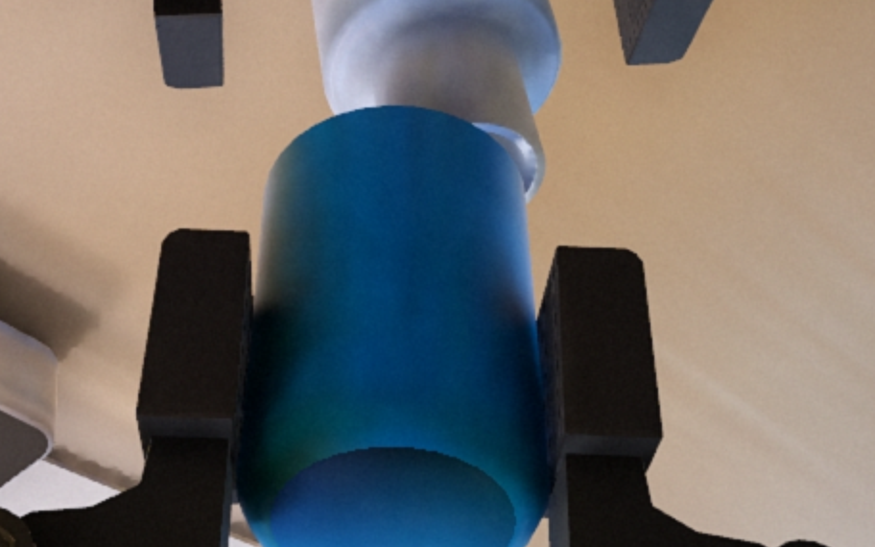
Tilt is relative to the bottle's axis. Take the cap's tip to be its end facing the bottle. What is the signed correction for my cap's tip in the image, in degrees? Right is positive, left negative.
-7.2°
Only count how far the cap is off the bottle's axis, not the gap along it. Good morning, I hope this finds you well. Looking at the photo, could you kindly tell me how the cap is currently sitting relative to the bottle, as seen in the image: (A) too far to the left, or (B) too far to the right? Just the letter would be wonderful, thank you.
A
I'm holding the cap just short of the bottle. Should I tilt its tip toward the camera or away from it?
Toward the camera.
